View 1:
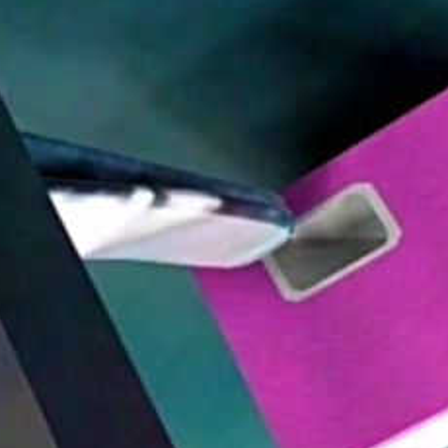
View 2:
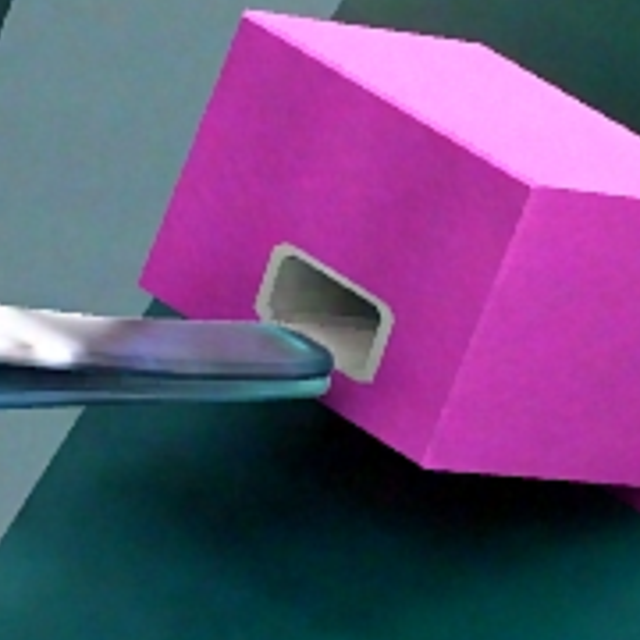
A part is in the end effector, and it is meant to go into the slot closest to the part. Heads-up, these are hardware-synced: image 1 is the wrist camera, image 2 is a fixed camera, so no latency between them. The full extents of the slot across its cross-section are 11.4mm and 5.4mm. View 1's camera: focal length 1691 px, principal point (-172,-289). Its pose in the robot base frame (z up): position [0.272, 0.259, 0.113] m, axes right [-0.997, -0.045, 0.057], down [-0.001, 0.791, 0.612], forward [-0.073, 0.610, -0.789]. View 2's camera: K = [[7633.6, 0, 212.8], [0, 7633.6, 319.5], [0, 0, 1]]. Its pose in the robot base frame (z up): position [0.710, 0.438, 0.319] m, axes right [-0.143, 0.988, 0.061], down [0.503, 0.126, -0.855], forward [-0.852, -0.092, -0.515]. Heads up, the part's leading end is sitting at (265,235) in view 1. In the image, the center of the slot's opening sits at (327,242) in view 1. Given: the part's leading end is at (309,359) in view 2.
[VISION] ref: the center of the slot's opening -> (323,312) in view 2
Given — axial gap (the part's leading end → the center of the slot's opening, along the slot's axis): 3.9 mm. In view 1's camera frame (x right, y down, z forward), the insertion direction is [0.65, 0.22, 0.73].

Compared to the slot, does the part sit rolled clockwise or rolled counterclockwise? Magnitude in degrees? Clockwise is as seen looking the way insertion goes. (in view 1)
3 degrees counterclockwise
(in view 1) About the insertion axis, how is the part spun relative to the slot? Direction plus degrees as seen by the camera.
CCW 3°
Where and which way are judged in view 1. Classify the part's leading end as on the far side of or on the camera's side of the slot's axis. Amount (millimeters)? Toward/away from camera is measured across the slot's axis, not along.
4.3 mm to the far side
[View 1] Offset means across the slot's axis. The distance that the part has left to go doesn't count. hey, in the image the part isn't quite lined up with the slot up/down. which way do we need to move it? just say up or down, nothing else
down
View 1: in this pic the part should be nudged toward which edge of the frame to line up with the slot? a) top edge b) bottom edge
b
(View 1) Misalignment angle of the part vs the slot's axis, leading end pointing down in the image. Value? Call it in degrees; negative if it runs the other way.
+4
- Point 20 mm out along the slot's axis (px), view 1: (225,243)
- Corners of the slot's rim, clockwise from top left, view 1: (266,244), (361,186), (392,240), (293,297)
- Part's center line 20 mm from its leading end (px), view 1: (154,219)
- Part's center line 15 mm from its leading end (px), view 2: (170,356)
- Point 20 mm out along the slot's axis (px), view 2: (148,294)
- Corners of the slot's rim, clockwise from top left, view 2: (286,249), (387,311), (361,376), (261,313)
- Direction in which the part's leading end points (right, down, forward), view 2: [0.69, 0.02, 0.72]
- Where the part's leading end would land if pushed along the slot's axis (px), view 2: (343,362)
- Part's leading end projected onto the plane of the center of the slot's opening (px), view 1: (284,235)
